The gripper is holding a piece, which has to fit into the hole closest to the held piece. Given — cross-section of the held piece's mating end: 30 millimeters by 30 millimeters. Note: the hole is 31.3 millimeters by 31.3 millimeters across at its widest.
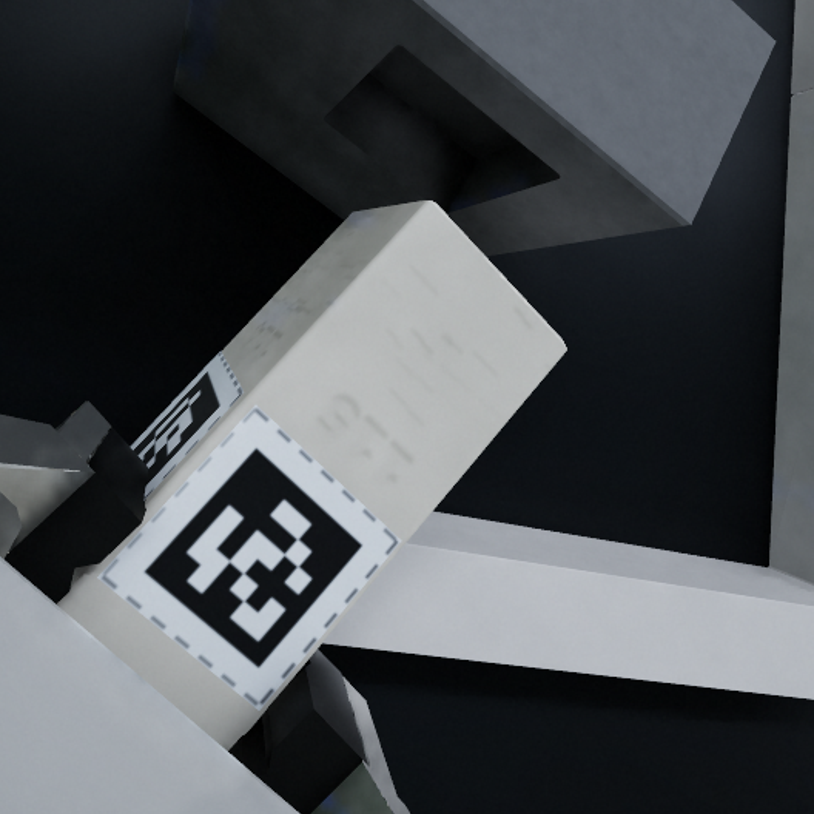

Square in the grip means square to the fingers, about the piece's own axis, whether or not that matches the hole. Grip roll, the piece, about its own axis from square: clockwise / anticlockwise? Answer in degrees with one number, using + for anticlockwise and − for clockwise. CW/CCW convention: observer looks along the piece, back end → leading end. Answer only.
-2.9

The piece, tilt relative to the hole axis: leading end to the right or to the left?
Right

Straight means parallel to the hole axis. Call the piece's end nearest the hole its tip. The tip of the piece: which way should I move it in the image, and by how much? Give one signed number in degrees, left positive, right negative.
10.7°

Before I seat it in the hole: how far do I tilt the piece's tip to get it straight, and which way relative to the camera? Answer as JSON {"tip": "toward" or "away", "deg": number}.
{"tip": "away", "deg": 3.5}

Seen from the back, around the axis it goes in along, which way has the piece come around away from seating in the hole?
Clockwise

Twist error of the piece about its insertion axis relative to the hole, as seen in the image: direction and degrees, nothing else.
clockwise 2.2°

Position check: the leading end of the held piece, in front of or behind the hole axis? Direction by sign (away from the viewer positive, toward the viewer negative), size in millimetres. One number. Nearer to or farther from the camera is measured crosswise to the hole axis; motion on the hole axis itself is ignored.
3

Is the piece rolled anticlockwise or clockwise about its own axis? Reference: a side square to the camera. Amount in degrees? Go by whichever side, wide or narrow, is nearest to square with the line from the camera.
Clockwise, 23.7°

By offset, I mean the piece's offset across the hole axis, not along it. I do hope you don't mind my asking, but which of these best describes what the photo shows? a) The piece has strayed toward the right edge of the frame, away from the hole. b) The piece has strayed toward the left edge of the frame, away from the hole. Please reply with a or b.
a

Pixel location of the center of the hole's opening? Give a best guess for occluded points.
[425, 144]

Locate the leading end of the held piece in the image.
[447, 268]

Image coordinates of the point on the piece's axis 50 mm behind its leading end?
[236, 505]

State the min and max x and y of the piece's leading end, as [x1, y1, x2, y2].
[353, 195, 573, 347]

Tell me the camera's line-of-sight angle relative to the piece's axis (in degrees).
71.9°

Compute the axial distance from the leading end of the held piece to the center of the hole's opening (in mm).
16 mm

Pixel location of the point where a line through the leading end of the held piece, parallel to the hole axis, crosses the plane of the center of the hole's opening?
[493, 190]

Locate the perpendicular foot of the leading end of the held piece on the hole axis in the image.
[377, 221]
